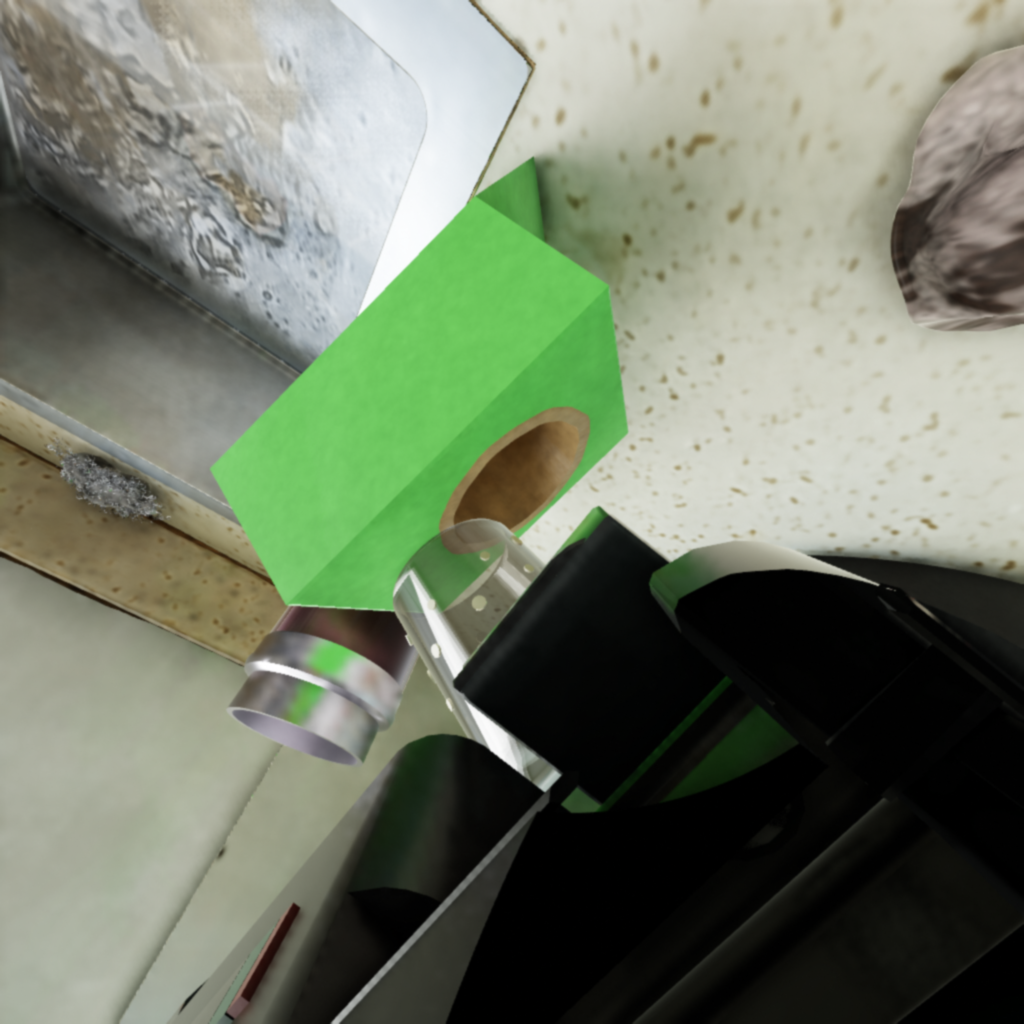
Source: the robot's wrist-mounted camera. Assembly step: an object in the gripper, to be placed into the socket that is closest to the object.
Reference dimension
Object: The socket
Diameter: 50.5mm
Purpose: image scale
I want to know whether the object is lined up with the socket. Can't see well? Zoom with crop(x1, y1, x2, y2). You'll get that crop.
crop(180, 310, 630, 760)
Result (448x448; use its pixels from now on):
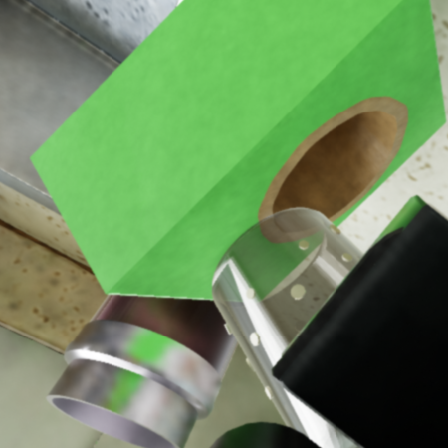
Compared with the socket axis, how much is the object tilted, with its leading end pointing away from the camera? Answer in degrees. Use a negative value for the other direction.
10
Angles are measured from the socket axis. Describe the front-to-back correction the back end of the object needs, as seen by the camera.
Leaning away from the camera
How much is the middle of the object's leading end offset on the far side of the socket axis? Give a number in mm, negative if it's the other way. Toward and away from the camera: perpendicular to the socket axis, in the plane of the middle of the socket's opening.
6
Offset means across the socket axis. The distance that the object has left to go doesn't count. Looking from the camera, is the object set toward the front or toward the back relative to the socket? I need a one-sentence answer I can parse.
It is set toward the back.
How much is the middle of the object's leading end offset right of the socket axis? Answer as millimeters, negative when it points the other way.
-33
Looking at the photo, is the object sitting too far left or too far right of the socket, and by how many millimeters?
Too far left, 33 mm
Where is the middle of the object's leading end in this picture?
[272, 259]
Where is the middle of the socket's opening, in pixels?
[338, 176]
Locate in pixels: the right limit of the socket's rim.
[397, 124]
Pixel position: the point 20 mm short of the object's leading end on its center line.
[308, 304]
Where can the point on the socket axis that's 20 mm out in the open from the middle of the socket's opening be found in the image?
[380, 220]
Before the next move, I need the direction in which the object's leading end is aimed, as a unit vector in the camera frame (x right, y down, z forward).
[-0.60, -0.59, 0.53]
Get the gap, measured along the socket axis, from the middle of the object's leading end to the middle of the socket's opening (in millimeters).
4 mm
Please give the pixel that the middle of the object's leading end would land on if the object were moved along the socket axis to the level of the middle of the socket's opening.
[264, 249]
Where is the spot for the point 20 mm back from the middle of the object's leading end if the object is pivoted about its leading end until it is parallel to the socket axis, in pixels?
[310, 307]
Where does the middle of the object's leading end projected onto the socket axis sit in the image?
[346, 185]
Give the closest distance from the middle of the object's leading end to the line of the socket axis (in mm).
33 mm
